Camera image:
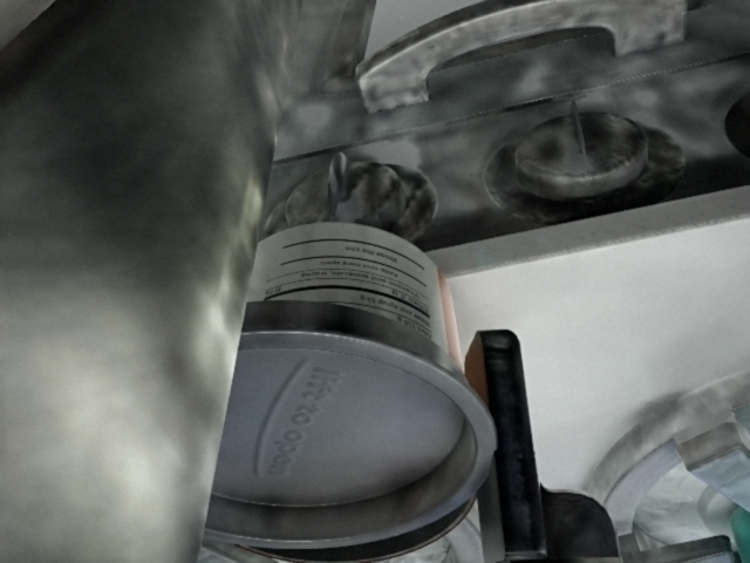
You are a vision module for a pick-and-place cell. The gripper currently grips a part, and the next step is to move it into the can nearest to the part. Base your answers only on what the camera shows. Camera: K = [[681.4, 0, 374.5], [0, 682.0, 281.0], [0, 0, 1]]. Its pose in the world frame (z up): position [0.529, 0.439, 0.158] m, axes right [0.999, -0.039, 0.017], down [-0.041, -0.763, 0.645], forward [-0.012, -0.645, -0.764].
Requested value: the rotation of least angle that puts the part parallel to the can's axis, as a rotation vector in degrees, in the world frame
[-5, 0, 0]
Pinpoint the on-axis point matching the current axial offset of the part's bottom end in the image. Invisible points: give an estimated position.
(328, 531)
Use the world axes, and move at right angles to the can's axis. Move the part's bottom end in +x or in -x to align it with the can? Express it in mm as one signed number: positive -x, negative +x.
-2.6
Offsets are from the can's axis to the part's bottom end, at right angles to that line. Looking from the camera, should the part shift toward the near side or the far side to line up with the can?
Far side
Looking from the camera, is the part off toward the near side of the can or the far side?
Near side
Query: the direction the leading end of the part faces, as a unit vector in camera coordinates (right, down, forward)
[-0.03, -0.71, 0.70]
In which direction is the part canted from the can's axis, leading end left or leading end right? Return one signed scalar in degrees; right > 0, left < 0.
-1
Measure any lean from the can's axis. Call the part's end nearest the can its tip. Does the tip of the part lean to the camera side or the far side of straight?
It leans to the camera side, by 5°.
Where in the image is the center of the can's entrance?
(330, 488)
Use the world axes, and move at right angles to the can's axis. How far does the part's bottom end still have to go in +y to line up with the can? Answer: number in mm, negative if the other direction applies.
-35.7
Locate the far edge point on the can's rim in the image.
(324, 560)
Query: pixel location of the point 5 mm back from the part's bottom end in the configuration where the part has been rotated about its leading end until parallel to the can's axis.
(293, 445)
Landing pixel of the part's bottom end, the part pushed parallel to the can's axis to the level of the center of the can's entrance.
(299, 376)
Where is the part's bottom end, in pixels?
(295, 420)
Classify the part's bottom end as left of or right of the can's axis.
left
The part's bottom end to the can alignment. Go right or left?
right
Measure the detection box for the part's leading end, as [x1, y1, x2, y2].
[111, 300, 473, 503]
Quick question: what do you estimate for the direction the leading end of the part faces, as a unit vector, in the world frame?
[0.00, 0.09, -1.00]
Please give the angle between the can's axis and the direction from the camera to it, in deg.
57 degrees
